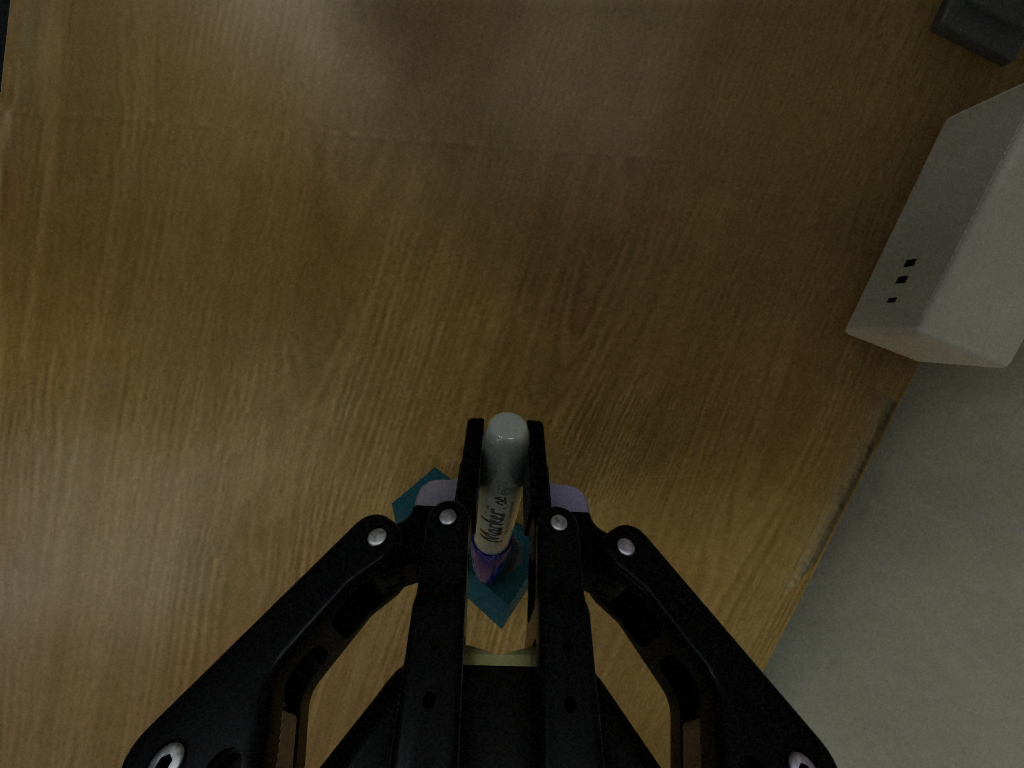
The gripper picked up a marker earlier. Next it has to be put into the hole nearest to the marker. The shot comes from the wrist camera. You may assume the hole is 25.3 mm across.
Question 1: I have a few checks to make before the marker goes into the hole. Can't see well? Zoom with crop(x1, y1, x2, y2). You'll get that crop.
crop(380, 490, 540, 650)
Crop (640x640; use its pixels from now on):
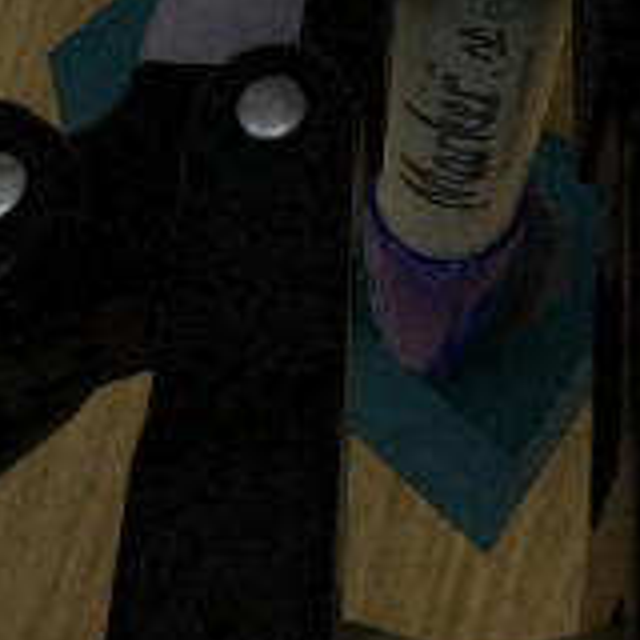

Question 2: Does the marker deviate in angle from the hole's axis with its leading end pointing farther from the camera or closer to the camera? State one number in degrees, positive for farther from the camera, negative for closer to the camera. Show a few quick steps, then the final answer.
If it were straight, the marker would be seen about 22° from end-on
It's seen about 20° from end-on
Its back end leans 22 - 20 = 2° closer to the camera, so its leading end points farther from the camera
Answer: 2

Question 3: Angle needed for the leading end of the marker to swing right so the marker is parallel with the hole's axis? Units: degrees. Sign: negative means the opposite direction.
0

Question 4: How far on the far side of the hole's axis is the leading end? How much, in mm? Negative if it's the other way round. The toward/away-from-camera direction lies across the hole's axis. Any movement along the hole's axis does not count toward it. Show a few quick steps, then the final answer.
Leading end at (428,318), hole at (477,243)
Gap along the axis ≈ 2.7 mm
Pushed straight in, it lands at (427,326)
Its miss has a component of 90.5 px closer to the camera
Scale that way ≈ 6.68 px/mm
Offset = 90.5 / 6.68 = 13.5 mm
Answer: -13.5

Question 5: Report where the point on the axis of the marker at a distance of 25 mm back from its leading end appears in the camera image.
(439,247)

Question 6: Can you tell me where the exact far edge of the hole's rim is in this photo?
(489,167)

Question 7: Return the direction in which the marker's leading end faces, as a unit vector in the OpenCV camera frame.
[-0.10, 0.75, 0.65]

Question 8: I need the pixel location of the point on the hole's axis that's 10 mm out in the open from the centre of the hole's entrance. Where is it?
(482,213)

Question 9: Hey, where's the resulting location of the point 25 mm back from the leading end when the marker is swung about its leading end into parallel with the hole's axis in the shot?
(440,241)

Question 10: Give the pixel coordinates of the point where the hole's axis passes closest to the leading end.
(478,235)
